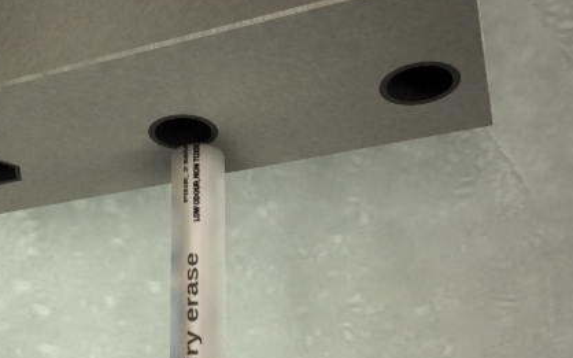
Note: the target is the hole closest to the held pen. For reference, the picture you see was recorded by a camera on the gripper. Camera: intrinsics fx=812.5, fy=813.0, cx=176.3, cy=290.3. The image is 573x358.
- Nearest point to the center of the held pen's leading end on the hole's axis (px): (183, 142)
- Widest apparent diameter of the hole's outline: 57 px
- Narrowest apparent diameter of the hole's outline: 29 px
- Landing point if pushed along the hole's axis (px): (198, 144)
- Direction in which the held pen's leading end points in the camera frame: [0.01, -0.95, 0.30]
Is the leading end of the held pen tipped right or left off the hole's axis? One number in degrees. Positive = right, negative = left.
0
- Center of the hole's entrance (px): (183, 132)
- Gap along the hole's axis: 2.0 mm
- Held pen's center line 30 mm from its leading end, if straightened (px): (196, 301)
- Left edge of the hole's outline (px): (154, 132)
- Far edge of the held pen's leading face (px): (197, 165)
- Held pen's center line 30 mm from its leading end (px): (198, 301)
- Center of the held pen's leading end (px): (197, 153)
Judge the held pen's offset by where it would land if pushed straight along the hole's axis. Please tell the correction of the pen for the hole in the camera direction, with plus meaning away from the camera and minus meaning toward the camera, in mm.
-4.5 mm
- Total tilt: 1 deg
